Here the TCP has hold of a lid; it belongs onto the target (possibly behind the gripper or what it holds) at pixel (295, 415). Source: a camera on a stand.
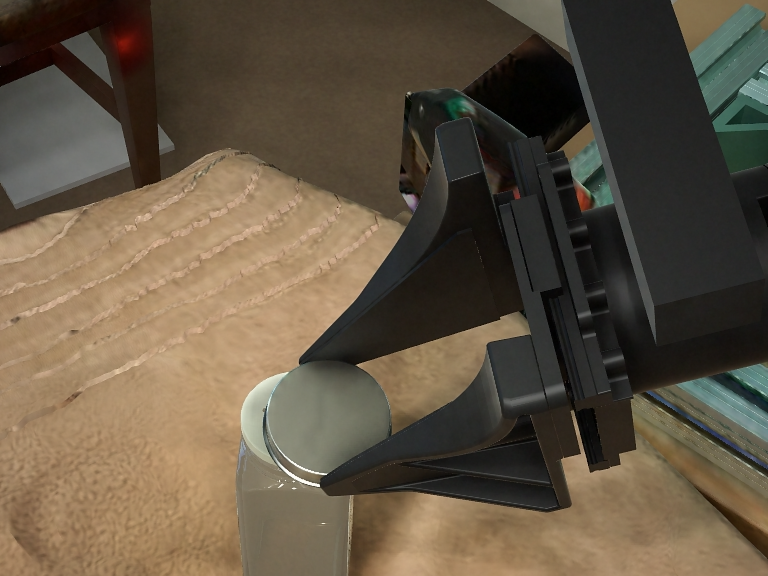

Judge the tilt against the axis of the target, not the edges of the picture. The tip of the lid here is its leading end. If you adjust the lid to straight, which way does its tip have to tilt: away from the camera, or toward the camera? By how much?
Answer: Toward the camera, 13 degrees
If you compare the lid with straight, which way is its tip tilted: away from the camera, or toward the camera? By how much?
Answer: Away from the camera, 13 degrees
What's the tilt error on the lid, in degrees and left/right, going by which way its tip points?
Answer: 3° left
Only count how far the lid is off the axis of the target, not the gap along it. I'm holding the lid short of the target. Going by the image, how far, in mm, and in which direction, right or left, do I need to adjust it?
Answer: 10.8 mm, left
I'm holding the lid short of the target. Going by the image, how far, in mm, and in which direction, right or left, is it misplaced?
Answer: 10.8 mm, right
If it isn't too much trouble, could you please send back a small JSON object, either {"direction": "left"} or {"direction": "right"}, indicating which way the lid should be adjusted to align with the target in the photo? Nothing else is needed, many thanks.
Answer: {"direction": "left"}
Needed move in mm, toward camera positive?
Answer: -11.6 mm
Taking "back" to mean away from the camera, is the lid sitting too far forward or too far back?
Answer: too far forward
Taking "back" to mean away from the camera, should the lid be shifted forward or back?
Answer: back
